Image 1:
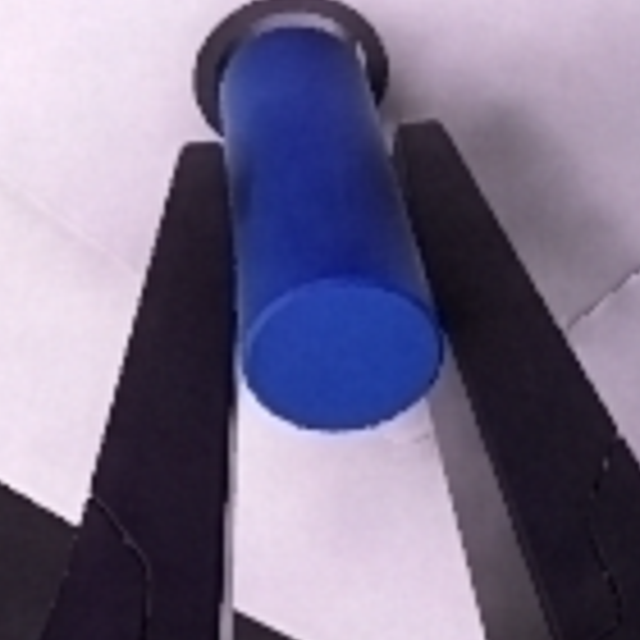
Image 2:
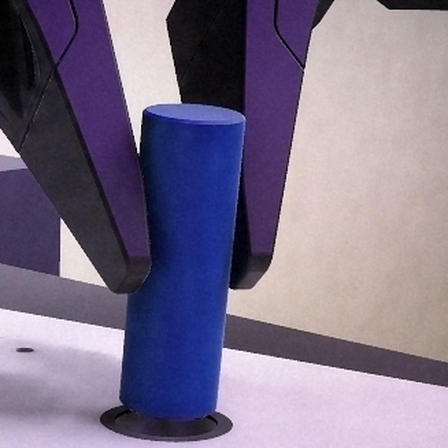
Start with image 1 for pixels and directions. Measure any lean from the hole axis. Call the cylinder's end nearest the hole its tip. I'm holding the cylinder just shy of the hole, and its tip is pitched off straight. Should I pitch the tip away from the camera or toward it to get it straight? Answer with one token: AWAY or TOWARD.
TOWARD
